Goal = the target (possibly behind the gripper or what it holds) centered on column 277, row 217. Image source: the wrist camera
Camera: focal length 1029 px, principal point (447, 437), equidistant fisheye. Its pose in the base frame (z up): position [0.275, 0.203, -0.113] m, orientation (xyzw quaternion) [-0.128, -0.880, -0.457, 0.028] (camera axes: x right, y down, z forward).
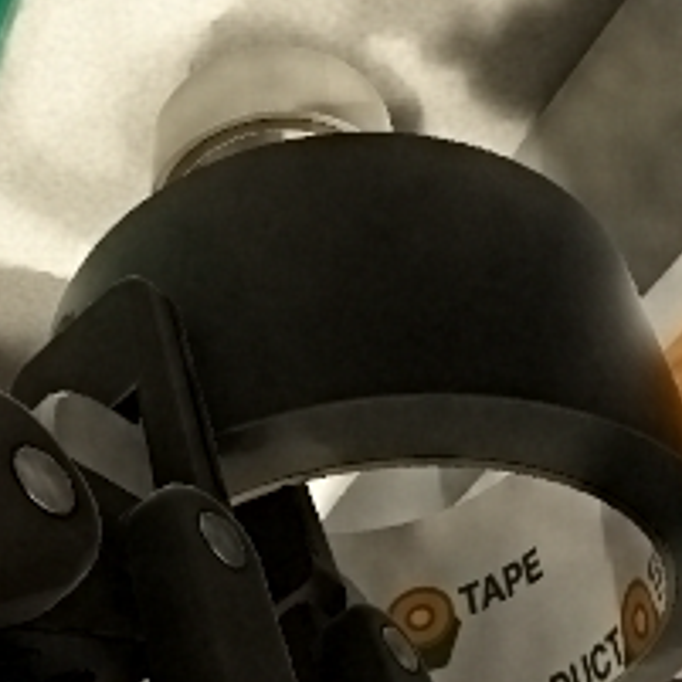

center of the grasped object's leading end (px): (347, 387)
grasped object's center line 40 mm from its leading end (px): (373, 599)
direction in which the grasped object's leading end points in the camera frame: [-0.15, -0.75, 0.64]
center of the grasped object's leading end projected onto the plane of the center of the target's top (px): (325, 221)

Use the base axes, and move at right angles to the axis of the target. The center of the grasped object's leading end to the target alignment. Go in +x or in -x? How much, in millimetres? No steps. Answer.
+x, 8.1 mm

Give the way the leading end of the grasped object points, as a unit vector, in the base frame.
[0.00, 0.08, -1.00]

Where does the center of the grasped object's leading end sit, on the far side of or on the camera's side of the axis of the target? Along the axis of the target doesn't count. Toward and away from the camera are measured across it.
far side

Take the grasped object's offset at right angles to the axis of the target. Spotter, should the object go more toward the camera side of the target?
Yes

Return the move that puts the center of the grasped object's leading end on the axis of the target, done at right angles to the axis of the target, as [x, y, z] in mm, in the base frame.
[8.1, -4.2, 0.0]

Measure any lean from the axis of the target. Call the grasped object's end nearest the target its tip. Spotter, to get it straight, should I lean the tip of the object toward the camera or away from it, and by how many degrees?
Toward the camera, 4°

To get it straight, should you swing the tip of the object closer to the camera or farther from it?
closer

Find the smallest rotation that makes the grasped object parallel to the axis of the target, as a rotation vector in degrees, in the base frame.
[-4, 0, 0]
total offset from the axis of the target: 9.2 mm
